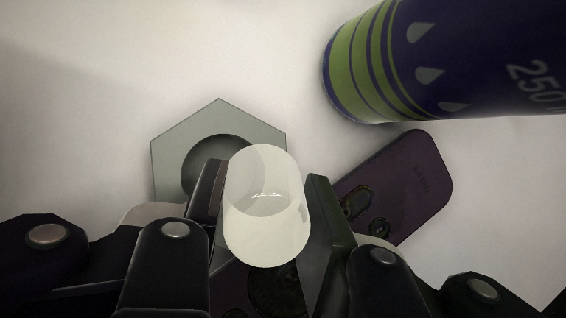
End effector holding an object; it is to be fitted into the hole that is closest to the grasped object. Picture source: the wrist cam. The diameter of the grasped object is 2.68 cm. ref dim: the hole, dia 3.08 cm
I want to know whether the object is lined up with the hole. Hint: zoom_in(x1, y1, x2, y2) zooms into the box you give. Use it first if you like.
zoom_in(120, 58, 380, 318)
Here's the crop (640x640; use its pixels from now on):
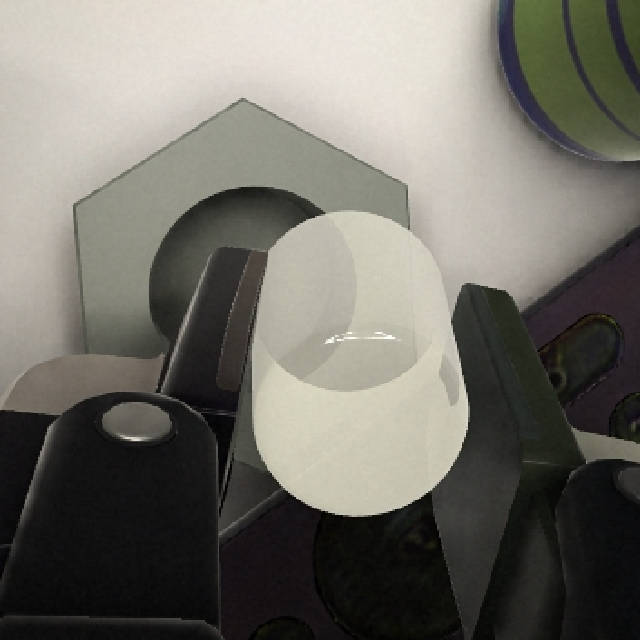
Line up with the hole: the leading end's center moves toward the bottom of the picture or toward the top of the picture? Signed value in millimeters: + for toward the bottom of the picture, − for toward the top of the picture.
-0.9
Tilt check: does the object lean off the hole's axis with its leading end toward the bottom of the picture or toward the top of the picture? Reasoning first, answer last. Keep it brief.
Leading end at (348, 303)
30 mm back along its center line: (360, 400)
If it were straight, that would be at (419, 339)
The difference has a component of 59.7 px toward the bottom of the picture
At about 9.29 px/mm, that's 59.7 / 9.29 = 6.4 mm
Its rear end leans asin(6.4 / 30) = 12° that way, so its leading end points toward the top of the picture
So: Up
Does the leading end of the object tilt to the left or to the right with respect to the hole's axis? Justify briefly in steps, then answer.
Leading end at (348, 303)
30 mm back along its center line: (360, 400)
If it were straight, that would be at (419, 339)
The difference has a component of 56.1 px to the left
At about 9.0 px/mm, that's 56.1 / 9.0 = 6.2 mm
Its rear end leans asin(6.2 / 30) = 12° that way, so its leading end points to the right
So: Right
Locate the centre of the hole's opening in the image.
(256, 290)
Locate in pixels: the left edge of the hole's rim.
(148, 294)
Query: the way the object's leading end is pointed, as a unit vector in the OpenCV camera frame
[-0.10, -0.28, 0.95]
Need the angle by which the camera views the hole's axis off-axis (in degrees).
11
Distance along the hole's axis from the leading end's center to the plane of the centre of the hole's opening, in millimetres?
Can't tell exactly when looking along the axis: about 6 to 20 mm. A side view would help.
